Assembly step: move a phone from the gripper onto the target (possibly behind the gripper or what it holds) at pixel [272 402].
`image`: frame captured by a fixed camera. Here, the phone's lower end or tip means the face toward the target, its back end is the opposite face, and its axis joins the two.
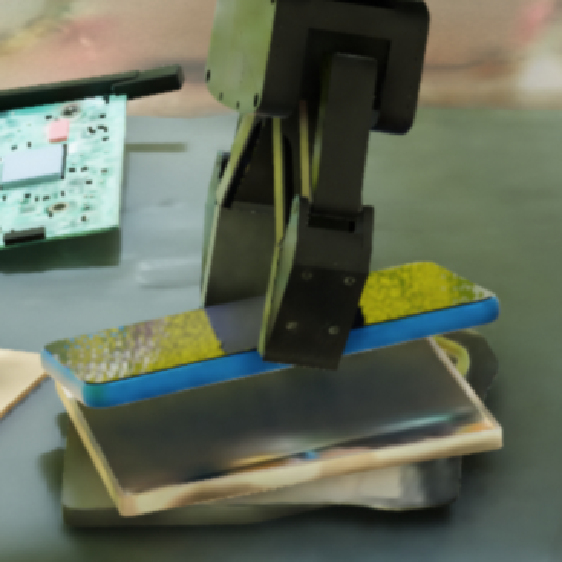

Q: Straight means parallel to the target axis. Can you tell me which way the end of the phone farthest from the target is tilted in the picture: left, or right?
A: Left

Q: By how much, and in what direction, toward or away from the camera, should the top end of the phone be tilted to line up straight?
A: 11° toward the camera
